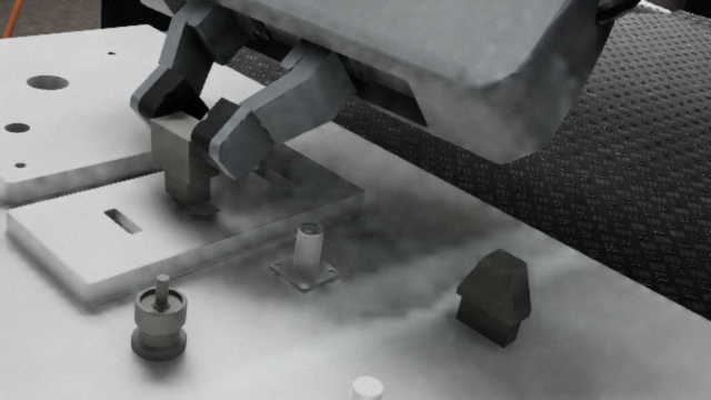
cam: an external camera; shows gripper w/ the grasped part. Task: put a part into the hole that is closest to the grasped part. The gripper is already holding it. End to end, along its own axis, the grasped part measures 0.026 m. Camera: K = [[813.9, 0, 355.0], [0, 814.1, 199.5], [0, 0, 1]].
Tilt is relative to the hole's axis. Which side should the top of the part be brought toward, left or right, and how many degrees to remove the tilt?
Right, 4°
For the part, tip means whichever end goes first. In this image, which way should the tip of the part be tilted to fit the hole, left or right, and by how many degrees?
Left, 4 degrees
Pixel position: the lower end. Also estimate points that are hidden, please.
[186, 194]
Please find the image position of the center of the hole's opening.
[193, 202]
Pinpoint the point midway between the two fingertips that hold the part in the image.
[178, 145]
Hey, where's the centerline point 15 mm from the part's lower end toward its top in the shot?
[185, 155]
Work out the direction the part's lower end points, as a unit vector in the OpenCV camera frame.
[-0.09, 0.87, 0.49]
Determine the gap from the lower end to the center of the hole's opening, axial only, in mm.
3 mm
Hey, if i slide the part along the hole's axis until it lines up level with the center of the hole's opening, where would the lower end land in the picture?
[185, 201]
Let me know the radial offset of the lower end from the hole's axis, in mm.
3 mm
